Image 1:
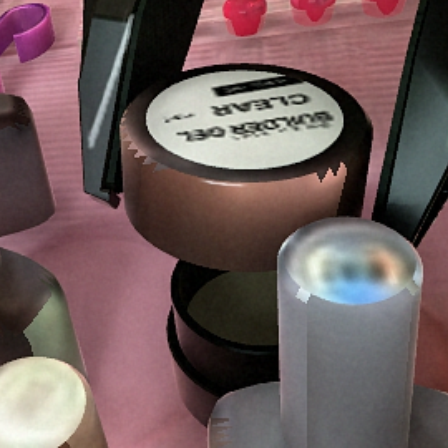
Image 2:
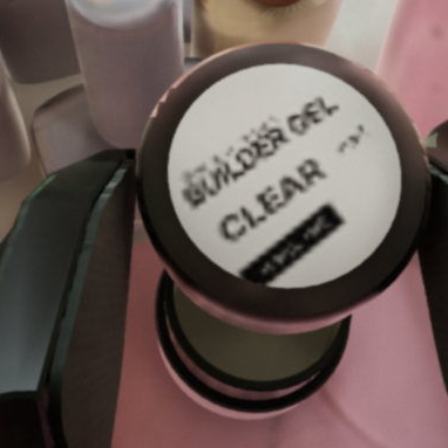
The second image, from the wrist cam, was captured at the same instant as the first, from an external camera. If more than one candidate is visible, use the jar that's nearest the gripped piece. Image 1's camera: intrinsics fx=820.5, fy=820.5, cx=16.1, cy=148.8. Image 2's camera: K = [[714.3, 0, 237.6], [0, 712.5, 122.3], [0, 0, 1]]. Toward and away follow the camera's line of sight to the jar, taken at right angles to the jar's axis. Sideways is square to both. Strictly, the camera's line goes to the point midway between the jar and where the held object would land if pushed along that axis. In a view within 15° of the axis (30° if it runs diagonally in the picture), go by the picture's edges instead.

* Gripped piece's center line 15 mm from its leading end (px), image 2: (285,171)

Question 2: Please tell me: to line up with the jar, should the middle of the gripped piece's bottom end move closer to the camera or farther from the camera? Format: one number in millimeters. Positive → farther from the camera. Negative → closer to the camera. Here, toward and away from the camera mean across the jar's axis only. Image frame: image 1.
6.2

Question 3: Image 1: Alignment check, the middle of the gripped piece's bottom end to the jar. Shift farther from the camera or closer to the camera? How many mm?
Farther, 6.2 mm

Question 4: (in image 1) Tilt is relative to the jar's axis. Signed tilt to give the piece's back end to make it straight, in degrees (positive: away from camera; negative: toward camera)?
-5°
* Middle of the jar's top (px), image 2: (259,290)

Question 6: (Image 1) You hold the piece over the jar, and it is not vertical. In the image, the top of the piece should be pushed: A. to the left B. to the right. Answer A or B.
A
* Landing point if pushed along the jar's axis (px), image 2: (257,253)
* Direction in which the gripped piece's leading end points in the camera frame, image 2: [-0.03, 0.35, 0.94]
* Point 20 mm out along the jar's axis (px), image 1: (252,200)
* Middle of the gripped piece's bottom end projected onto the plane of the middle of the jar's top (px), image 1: (249,307)
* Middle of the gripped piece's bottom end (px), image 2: (276,201)
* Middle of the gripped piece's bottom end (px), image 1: (238,198)

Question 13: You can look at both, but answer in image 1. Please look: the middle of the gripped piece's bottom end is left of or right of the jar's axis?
Left

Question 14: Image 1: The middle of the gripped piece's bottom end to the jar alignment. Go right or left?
Right
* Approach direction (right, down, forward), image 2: [-0.08, 0.45, 0.89]
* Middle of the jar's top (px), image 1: (258,281)
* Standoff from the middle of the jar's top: 26.2 mm

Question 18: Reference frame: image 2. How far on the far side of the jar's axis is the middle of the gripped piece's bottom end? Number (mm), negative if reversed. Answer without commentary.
5.9

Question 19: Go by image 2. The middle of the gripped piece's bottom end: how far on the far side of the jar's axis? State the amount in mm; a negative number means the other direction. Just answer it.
5.9
